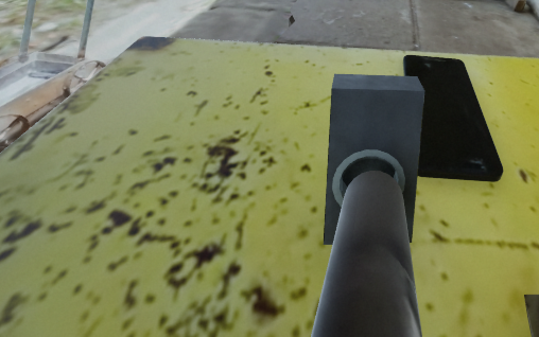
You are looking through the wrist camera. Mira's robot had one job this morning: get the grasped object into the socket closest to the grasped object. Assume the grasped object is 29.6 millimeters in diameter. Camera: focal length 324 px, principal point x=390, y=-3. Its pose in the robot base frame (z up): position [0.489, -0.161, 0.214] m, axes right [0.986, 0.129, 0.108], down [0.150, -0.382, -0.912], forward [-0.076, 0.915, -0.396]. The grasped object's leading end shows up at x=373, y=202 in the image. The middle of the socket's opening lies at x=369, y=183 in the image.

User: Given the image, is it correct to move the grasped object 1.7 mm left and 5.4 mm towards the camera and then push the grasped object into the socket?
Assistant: No. Swing the grasped object's tail end 3° right and 14° away from the camera, pivoting on its leading end. Then make that move, and slide it straight in.
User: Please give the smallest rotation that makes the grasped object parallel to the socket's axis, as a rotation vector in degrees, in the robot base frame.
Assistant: [13, 4, 5]
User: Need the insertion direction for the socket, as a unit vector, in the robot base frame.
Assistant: [-0.19, 0.93, -0.30]
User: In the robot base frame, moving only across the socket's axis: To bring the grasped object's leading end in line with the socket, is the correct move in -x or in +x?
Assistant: -x
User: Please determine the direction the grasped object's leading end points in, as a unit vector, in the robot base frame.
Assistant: [-0.08, 0.86, -0.51]
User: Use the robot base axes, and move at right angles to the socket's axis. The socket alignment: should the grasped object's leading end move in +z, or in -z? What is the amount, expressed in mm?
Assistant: +z, 4.9 mm
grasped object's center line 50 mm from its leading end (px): x=370, y=274
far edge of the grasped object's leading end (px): x=375, y=234
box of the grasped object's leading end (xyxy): [343, 170, 403, 234]
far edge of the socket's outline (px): x=370, y=210
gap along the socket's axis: 6.4 mm
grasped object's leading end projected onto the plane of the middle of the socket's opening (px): x=372, y=192
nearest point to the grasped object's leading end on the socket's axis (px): x=369, y=192
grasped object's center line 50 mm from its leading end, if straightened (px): x=380, y=308
